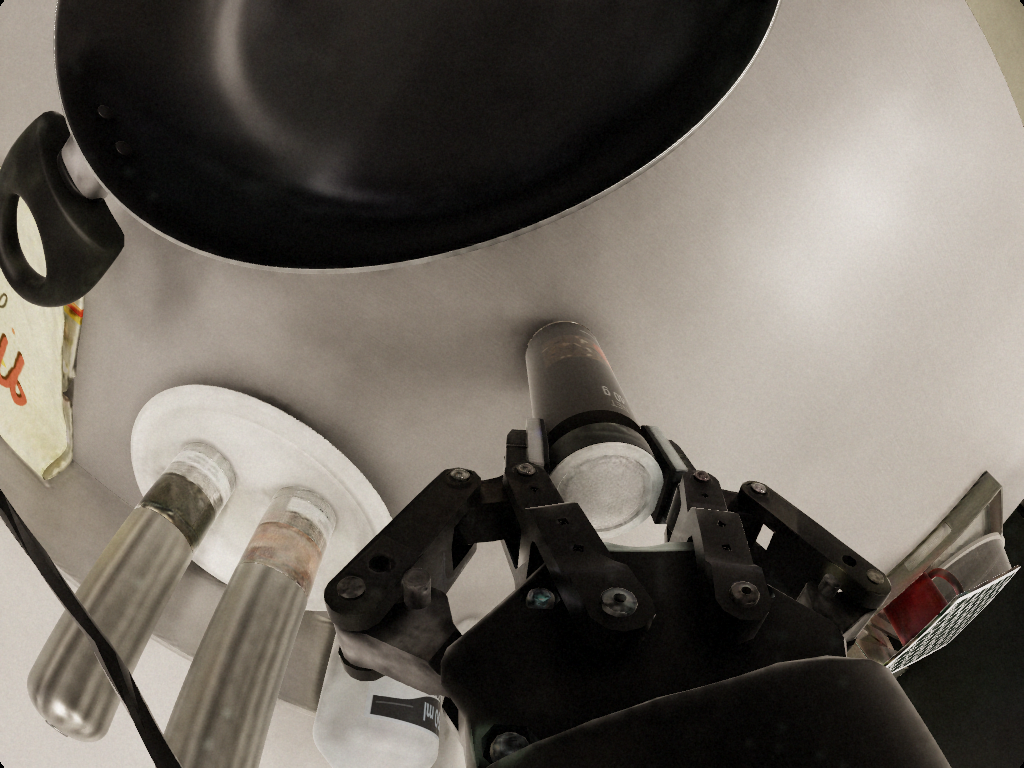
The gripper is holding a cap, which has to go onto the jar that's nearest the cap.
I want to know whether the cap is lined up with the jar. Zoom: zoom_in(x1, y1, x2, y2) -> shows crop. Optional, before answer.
zoom_in(470, 360, 690, 580)
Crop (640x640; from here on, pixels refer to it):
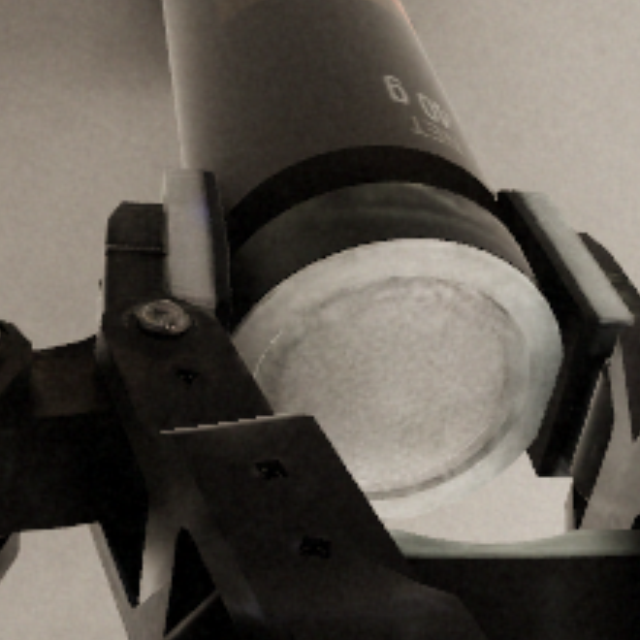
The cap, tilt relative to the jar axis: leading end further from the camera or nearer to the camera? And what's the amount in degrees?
3.7 deg further
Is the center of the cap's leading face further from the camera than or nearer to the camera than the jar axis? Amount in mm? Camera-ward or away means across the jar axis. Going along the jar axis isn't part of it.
0.1 mm nearer
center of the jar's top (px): (358, 281)
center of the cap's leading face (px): (370, 329)
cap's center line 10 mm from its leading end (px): (386, 380)
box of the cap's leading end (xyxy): [202, 182, 531, 455]
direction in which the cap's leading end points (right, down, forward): [-0.01, -0.41, 0.91]
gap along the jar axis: 9.4 mm
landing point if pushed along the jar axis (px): (357, 281)
